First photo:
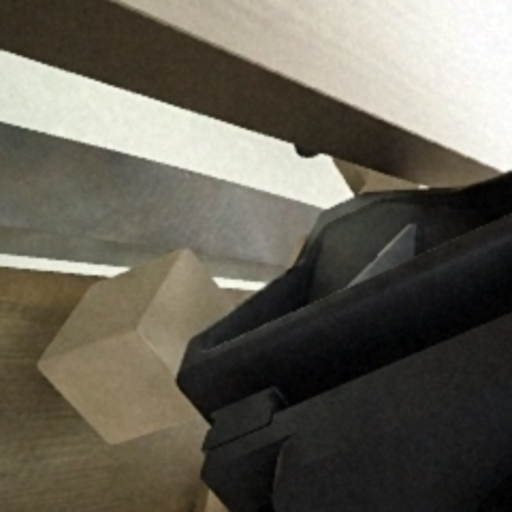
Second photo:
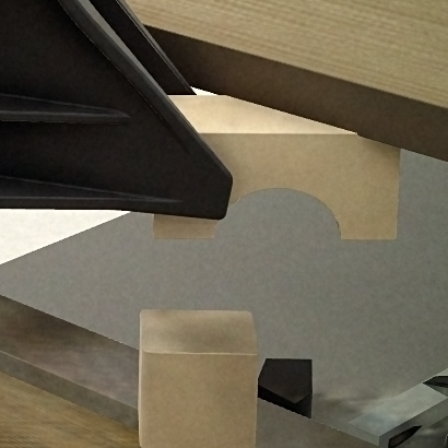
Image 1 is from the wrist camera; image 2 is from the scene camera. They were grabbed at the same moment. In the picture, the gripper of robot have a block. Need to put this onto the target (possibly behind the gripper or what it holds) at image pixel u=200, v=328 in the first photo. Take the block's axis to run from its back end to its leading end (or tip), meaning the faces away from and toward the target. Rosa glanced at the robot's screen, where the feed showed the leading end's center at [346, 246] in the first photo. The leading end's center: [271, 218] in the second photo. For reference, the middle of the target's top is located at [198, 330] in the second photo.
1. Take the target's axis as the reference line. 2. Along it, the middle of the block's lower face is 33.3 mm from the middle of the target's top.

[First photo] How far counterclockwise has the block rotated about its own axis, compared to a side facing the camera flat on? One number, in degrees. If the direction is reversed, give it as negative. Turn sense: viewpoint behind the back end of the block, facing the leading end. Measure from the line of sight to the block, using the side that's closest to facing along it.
29

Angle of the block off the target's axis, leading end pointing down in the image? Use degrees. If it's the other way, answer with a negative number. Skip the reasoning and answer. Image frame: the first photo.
-1

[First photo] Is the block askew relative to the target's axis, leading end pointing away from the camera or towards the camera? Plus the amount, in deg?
0°

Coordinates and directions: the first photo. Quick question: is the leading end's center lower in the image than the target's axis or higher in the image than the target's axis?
Higher

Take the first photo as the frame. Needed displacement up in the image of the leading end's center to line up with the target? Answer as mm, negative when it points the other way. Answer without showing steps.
-6.2

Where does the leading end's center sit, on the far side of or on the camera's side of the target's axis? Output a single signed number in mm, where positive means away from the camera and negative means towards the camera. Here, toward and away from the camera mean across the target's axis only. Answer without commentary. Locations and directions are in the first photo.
16.9

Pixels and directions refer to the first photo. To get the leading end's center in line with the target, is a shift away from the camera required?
No

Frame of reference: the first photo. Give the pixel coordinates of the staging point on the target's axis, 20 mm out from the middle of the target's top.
[272, 302]

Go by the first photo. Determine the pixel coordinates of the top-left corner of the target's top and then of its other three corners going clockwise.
[186, 241], [253, 328], [214, 420], [136, 328]

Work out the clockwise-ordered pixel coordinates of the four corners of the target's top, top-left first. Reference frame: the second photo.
[139, 308], [253, 310], [259, 353], [141, 351]

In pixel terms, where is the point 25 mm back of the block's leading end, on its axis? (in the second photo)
[274, 128]

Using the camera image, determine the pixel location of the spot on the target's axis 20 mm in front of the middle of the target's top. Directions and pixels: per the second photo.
[200, 260]

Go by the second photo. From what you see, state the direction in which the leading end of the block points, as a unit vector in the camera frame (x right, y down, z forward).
[0.00, 0.93, 0.37]

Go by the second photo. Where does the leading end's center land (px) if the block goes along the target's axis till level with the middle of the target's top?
[266, 335]

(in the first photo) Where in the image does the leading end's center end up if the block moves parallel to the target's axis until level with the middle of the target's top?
[230, 289]
